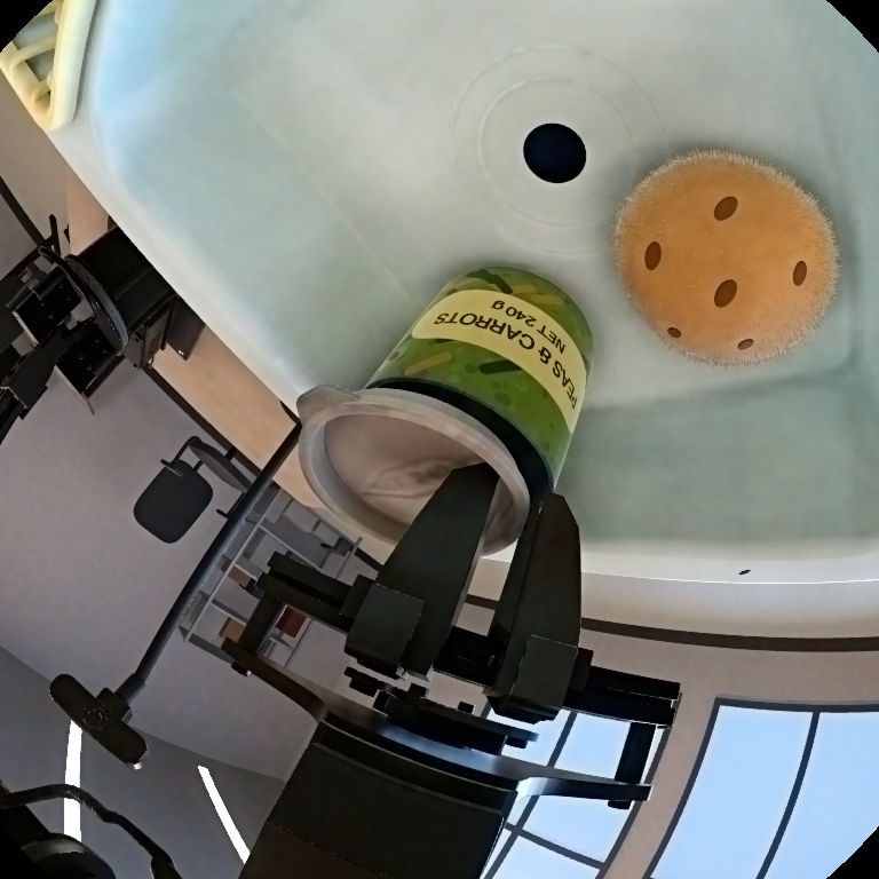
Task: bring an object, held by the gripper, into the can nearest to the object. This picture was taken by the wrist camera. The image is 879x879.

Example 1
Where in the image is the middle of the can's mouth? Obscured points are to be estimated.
(449, 457)

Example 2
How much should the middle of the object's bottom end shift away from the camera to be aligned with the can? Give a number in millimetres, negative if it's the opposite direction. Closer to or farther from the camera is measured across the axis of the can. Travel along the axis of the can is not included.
1.8

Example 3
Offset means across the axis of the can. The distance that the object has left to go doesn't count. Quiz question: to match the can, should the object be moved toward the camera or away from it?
Away from it

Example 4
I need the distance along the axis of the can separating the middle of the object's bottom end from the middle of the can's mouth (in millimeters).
9.5

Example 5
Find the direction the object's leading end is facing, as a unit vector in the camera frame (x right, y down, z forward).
[0.26, -0.71, 0.65]

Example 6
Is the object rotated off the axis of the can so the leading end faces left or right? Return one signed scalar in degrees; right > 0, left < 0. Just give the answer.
-7.2

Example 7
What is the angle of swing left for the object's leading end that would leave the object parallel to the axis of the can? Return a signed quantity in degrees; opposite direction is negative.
-7.2

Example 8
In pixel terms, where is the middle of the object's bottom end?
(416, 470)

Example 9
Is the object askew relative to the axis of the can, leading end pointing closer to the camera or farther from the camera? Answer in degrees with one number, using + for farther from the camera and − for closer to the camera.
10.9

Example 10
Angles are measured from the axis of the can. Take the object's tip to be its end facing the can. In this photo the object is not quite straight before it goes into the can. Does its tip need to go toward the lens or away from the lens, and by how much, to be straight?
Toward the lens, 10.9°

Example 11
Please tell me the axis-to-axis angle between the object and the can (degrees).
13.0
